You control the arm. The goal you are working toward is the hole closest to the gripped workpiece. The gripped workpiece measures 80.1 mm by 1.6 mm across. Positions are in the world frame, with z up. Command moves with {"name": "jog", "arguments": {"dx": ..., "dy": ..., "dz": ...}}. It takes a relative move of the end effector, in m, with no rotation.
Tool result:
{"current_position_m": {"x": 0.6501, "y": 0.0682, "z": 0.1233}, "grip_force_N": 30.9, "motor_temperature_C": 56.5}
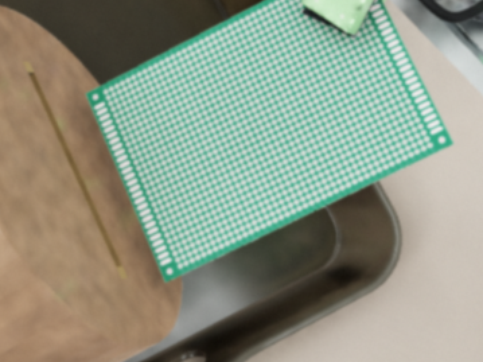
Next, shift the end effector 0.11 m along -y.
{"name": "jog", "arguments": {"dx": 0.0000, "dy": -0.1100, "dz": 0.0000}}
